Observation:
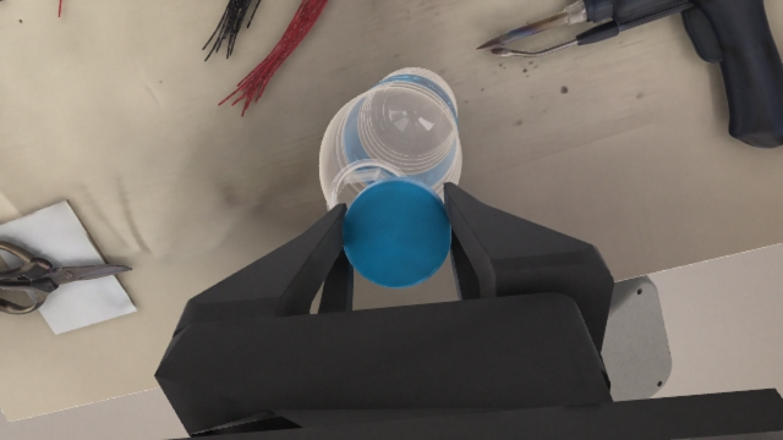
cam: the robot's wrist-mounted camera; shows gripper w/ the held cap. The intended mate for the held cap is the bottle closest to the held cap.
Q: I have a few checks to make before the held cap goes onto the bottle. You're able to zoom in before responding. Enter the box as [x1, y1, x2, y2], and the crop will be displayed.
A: [280, 100, 530, 350]
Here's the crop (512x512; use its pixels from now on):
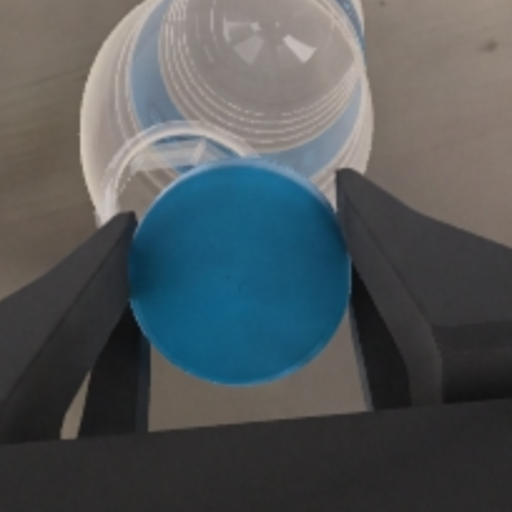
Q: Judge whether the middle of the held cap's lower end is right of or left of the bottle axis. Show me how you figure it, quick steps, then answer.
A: Leading end at (242, 261), bottle at (176, 234)
Gap along the axis ≈ 6.0 mm
Pushed straight on, it lands at (245, 248)
Its miss has a component of 69.9 px right
Scale that way ≈ 6.23 px/mm
Offset = 69.9 / 6.23 = 11.2 mm
So: right
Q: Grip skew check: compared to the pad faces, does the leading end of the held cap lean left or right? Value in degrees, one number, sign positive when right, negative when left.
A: 1
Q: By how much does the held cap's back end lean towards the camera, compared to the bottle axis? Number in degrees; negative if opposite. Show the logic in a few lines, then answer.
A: If it were straight, the held cap would be seen about 22° from end-on
It's seen about 11° from end-on
Its back end leans 22 - 11 = 11° closer to the camera, so its leading end points farther from the camera
So: 11
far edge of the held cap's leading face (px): (206, 357)
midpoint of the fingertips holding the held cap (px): (238, 224)
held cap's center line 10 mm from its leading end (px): (239, 274)
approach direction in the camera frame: [0.11, -0.35, 0.93]
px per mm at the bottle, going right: 6.2
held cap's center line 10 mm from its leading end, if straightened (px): (235, 286)
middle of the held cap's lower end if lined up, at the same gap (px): (170, 247)
